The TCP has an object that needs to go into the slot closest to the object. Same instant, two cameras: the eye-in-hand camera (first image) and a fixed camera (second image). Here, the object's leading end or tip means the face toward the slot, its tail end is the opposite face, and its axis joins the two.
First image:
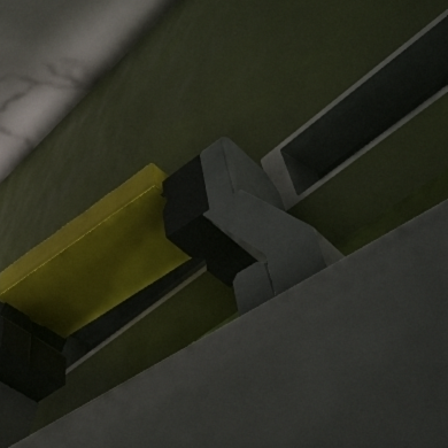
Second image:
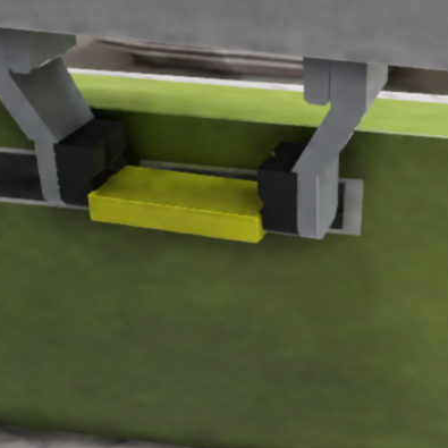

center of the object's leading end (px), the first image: (135, 280)
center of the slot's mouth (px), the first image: (122, 300)
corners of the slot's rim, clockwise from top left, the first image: (54, 329), (195, 216), (206, 264), (56, 376)
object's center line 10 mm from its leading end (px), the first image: (102, 256)
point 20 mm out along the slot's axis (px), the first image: (50, 267)
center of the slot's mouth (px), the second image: (249, 197)
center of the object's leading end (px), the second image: (203, 187)
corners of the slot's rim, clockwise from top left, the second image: (157, 165), (344, 182), (342, 229), (158, 212)
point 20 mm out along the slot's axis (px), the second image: (231, 226)
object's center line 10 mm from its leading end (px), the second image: (187, 203)
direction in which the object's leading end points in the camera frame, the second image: [0.25, -0.43, 0.87]
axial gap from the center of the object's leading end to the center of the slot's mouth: 6.1 mm
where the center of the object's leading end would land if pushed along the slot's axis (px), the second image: (209, 179)
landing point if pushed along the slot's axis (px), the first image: (157, 290)
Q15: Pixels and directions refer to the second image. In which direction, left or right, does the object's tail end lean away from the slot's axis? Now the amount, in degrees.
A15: left, 7.3°
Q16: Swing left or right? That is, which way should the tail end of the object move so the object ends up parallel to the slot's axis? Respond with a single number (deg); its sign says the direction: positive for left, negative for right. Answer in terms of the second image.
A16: -7.3
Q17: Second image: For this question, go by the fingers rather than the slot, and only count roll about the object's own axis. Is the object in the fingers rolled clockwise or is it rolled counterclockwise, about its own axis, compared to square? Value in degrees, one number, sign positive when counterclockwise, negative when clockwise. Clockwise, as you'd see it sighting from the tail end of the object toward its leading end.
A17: 0.1
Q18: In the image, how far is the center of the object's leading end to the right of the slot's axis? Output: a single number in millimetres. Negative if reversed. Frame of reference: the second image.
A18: -10.4
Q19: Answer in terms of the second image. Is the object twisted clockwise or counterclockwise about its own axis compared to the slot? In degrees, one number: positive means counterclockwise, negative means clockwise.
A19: 0.9
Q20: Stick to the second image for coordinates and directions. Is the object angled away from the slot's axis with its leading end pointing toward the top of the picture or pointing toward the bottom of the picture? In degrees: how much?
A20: up, 4.1°
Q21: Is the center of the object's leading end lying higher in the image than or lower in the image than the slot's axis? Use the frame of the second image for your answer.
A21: higher
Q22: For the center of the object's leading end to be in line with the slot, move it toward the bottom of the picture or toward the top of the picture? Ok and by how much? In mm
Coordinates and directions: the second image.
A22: down, 4.6 mm
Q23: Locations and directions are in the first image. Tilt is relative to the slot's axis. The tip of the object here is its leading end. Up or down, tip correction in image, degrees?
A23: Up 8.2°
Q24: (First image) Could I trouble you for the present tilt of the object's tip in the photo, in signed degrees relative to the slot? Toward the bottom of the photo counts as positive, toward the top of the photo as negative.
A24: +8.2°
